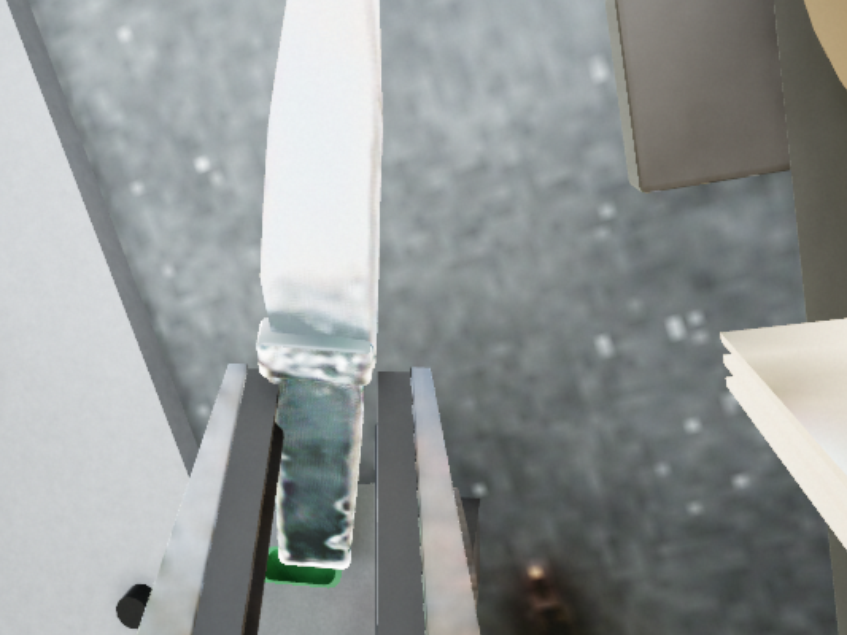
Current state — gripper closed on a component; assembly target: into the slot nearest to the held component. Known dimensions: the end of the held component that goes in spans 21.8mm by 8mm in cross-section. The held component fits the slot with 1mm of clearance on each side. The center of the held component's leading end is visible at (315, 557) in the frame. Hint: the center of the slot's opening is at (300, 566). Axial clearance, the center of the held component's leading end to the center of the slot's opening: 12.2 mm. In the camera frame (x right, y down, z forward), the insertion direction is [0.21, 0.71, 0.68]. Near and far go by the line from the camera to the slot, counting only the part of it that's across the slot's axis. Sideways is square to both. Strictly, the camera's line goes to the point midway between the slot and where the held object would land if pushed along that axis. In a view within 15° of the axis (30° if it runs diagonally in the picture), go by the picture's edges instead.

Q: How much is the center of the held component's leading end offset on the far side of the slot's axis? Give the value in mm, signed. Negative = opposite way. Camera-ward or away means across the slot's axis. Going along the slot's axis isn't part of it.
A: -6.9
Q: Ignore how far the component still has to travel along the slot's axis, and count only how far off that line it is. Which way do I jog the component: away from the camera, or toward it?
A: away
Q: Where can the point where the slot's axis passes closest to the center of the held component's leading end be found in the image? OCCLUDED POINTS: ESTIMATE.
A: (290, 549)
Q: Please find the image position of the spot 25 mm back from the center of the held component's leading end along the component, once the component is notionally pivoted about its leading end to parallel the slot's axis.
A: (293, 518)
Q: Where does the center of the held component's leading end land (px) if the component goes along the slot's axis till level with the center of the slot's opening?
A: (325, 574)
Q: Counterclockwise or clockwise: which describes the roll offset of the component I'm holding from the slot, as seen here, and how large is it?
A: Counterclockwise, 6°.
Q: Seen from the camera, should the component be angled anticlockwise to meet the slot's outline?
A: No
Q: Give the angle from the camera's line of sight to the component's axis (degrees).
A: 25 deg
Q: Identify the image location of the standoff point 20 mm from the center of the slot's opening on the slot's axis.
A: (283, 538)
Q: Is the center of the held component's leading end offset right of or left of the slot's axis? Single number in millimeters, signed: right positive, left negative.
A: 5.3
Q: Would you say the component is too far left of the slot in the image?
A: No
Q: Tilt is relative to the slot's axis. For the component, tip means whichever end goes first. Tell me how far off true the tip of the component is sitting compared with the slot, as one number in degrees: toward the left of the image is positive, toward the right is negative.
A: 13°
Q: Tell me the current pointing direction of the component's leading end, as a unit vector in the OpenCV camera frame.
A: [-0.04, 0.73, 0.68]
